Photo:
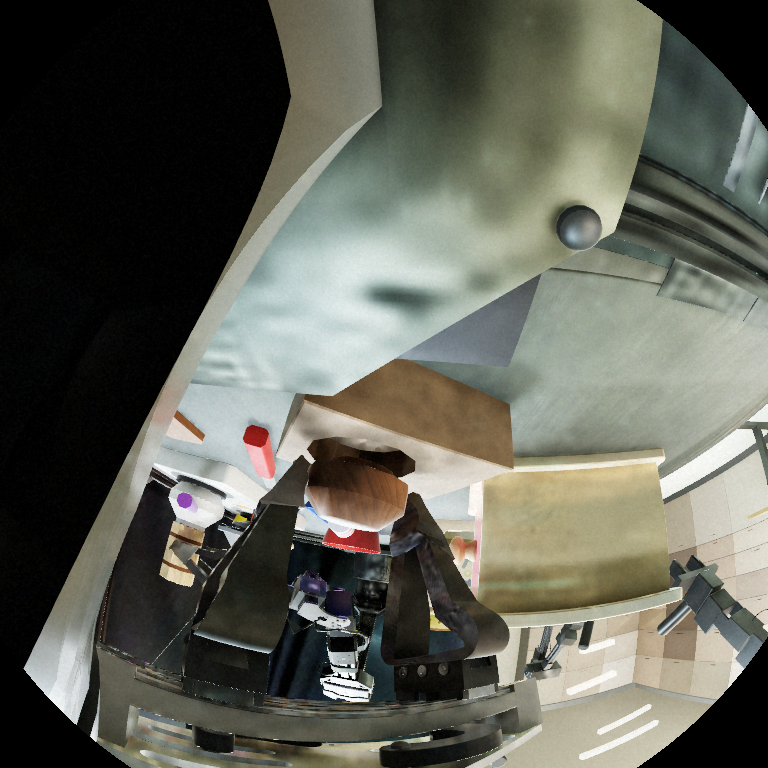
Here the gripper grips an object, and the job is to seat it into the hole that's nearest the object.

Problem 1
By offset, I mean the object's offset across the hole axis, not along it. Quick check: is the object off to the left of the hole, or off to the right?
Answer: It's off to the right.
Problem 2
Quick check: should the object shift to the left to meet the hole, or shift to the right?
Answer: It should shift to the left.
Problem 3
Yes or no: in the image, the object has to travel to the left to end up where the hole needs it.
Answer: Yes
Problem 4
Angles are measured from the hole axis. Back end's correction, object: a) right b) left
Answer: a
